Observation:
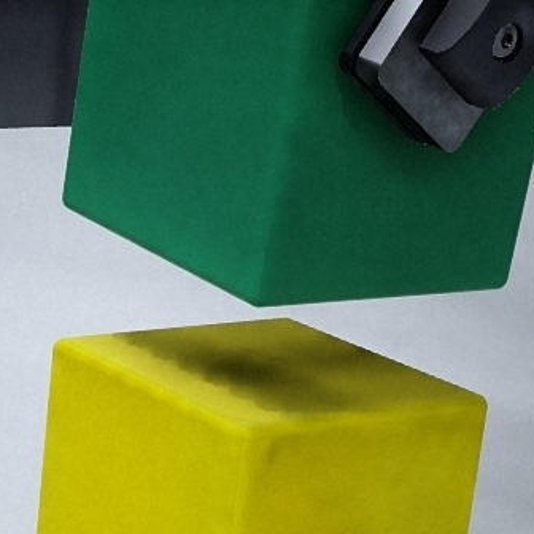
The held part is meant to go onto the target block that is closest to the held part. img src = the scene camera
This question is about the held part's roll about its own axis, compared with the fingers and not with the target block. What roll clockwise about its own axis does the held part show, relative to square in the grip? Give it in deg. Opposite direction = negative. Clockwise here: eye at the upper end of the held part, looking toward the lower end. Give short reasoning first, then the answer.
Across its lower end, its midline runs from (148,256) to (398,242)
Square in the fingers, that would run from (150,257) to (396,242)
So it's rolled about 1° clockwise
Answer: 1

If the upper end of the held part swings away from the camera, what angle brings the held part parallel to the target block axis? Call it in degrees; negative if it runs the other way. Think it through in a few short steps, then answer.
If it were straight, the held part would be seen about 78° from end-on
It's seen about 75° from end-on
Its upper end leans 78 - 75 = 3° toward the camera, so its lower end points away from the camera
Answer: 3

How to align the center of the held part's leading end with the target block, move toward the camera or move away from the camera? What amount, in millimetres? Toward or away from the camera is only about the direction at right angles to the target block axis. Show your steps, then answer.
Lower end at (279,249), target block at (268,365)
Gap along the axis ≈ 18.3 mm
Pushed straight on, it lands at (265,364)
Its miss has a component of 0.3 px away from the camera
Scale that way ≈ 1.71 px/mm
Offset = 0.3 / 1.71 = 0.2 mm
Answer: toward, 0.2 mm
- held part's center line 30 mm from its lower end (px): (314,54)
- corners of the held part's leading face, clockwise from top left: (56,207), (299,198), (510,292), (254,312)
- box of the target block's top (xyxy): [48, 314, 495, 429]
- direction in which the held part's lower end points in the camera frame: [-0.14, 0.93, 0.33]
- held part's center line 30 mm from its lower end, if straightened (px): (303,51)
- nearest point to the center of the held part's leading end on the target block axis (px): (282,249)
